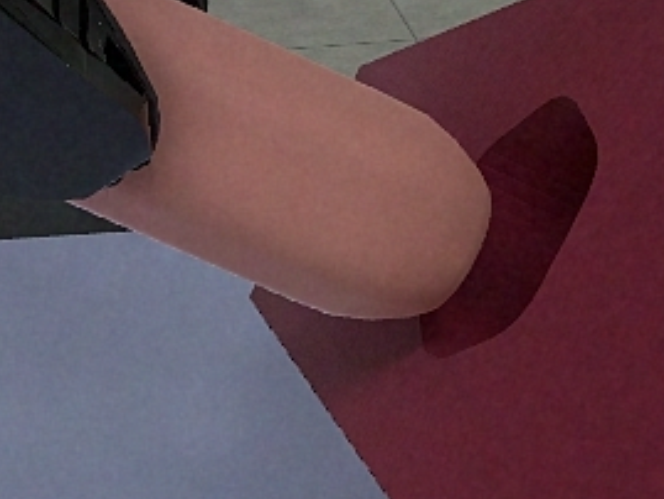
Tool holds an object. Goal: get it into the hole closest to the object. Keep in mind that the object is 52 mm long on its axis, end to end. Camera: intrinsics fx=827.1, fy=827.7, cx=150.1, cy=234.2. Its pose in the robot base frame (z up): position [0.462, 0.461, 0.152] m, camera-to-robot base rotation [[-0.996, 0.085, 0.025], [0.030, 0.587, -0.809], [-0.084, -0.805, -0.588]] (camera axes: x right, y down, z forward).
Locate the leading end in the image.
(452, 248)

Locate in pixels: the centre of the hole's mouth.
(494, 228)

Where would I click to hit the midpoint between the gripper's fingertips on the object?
(154, 112)

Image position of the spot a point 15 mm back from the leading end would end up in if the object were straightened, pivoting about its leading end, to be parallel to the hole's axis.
(309, 181)

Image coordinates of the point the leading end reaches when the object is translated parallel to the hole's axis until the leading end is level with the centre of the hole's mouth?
(469, 257)

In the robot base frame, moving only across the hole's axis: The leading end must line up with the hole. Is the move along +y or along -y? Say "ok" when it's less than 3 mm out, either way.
ok

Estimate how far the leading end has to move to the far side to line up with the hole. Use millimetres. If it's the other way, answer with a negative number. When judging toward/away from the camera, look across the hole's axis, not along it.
-2

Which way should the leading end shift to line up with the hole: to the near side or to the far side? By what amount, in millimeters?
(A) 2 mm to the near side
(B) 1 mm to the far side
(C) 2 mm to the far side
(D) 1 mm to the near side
A

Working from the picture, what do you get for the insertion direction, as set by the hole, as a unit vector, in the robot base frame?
[-0.87, 0.24, -0.44]

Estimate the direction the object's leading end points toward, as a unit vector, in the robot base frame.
[-0.88, 0.23, -0.42]

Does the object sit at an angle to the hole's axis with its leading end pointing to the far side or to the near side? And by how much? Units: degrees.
0°

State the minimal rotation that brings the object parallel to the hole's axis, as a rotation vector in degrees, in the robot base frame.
[0, -1, -1]

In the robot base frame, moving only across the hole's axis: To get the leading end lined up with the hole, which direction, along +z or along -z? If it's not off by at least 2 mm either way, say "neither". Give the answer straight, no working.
+z

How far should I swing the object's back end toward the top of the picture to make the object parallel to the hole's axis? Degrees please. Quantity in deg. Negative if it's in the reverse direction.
1

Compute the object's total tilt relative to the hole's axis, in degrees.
1
